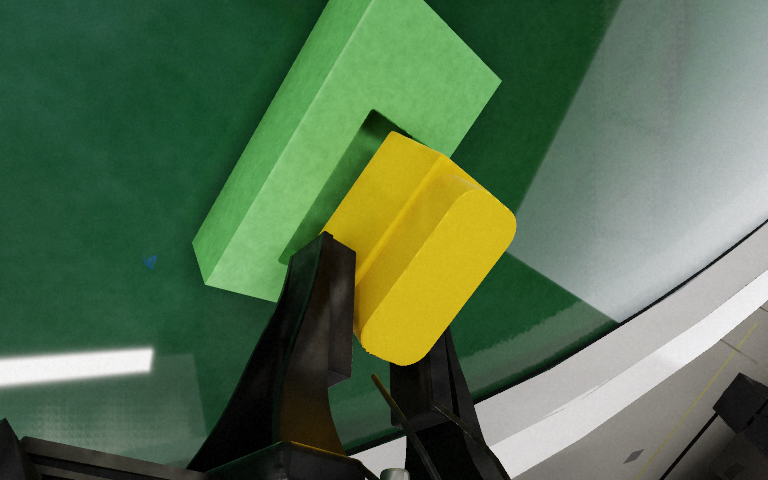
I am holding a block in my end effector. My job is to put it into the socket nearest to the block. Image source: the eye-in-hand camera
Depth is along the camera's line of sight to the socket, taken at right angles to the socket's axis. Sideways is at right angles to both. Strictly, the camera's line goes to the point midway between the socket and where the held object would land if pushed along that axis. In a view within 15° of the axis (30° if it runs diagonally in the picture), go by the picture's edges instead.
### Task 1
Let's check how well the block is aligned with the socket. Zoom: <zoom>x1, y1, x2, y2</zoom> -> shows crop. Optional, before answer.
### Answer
<zoom>200, 30, 530, 360</zoom>
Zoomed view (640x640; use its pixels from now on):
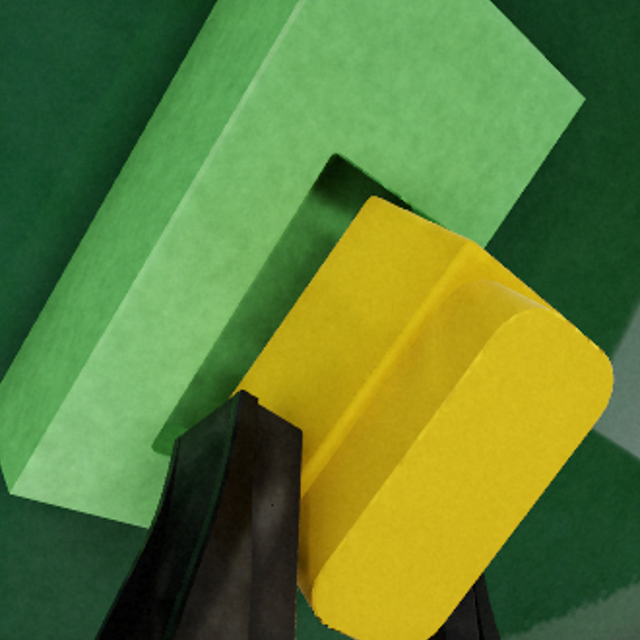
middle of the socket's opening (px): (307, 339)
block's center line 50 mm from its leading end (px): (453, 477)
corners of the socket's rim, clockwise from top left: (334, 149), (457, 235), (284, 493), (148, 449)
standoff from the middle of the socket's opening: 4.4 mm
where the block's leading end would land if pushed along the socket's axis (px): (326, 355)
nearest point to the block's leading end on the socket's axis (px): (316, 349)
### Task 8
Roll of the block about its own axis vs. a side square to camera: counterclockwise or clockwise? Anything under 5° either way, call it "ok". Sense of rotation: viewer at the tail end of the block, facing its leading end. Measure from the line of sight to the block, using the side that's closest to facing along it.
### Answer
counterclockwise
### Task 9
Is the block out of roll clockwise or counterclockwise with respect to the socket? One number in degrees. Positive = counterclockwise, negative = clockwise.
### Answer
-5
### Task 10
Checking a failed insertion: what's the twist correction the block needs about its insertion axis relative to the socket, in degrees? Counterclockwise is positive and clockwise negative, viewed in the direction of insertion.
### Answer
5°
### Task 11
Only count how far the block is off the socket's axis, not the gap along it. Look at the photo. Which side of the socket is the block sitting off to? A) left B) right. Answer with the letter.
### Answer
B
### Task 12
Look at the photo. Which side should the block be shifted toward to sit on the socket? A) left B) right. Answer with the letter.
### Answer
A
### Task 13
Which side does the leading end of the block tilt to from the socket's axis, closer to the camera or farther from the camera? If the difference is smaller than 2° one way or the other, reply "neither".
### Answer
farther
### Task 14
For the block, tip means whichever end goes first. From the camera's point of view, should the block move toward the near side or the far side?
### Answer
Toward the near side.
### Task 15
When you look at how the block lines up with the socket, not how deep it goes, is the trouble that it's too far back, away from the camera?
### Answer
Yes
